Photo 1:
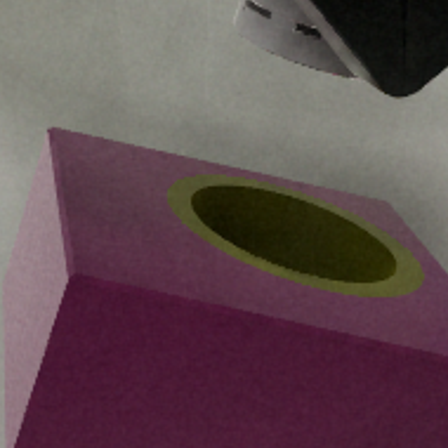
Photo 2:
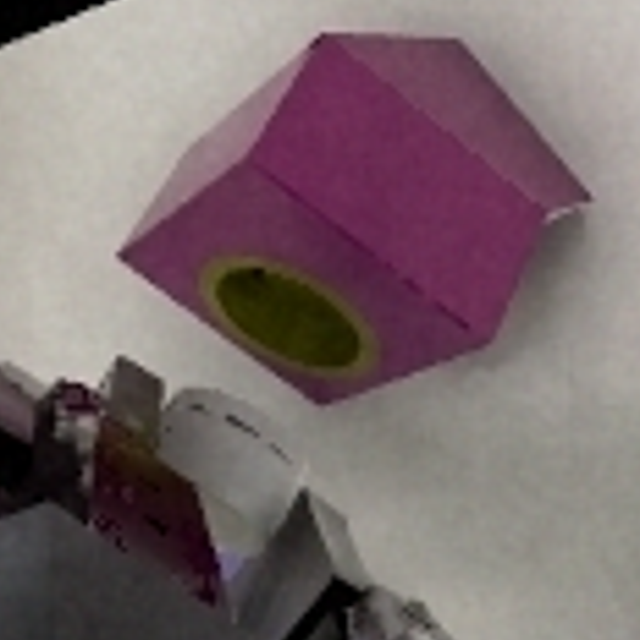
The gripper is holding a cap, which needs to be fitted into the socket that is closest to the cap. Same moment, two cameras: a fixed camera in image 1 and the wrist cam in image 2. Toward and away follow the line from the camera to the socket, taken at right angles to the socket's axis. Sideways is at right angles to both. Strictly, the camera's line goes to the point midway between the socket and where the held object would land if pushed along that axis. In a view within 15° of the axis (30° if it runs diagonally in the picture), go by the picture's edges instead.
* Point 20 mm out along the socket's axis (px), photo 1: (363, 60)
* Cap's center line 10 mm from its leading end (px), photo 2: (203, 492)
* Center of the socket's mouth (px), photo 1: (291, 230)
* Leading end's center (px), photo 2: (238, 432)

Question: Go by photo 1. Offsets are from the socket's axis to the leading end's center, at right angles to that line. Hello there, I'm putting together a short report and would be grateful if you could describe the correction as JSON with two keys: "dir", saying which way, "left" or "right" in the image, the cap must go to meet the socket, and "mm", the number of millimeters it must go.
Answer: {"dir": "right", "mm": 3}

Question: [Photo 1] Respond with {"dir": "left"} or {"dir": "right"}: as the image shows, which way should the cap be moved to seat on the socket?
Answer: {"dir": "right"}
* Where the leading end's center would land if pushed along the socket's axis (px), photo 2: (302, 318)
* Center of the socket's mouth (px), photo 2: (287, 320)
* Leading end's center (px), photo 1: (331, 50)
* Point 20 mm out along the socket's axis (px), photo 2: (223, 432)
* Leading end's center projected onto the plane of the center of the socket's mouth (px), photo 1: (261, 220)

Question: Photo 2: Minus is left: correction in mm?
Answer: -2 mm

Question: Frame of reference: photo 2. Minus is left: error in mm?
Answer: 2 mm
